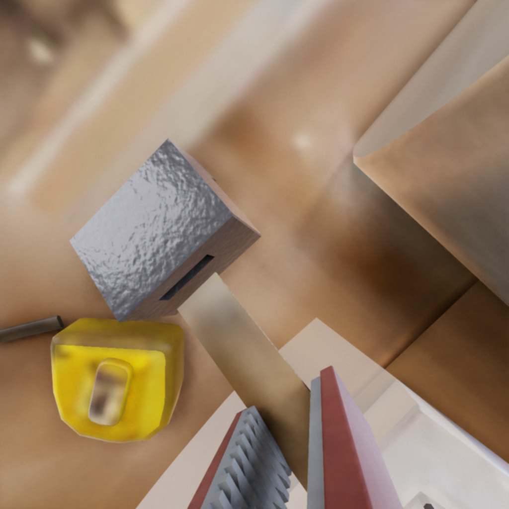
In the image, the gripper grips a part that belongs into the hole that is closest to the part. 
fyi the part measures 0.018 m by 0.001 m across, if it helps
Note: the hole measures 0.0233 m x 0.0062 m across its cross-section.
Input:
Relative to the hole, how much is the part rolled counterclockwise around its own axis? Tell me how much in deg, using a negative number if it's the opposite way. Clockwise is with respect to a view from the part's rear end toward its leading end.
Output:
2
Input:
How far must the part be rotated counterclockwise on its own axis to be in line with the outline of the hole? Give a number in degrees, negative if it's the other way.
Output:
-2
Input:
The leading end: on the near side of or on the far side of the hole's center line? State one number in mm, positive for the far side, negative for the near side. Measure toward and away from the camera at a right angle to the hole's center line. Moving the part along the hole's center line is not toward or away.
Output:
-3.6
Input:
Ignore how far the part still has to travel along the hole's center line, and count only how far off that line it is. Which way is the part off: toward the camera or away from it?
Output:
Toward the camera, 3.6 mm.
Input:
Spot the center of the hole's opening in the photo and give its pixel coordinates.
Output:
(187, 278)
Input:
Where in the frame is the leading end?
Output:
(196, 290)
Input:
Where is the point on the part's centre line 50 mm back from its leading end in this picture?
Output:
(300, 429)
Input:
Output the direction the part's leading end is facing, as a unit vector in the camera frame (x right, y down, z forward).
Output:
[-0.63, -0.73, 0.28]
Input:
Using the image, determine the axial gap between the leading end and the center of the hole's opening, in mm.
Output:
6.9 mm
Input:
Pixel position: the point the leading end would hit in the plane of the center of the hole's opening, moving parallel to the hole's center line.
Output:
(184, 275)
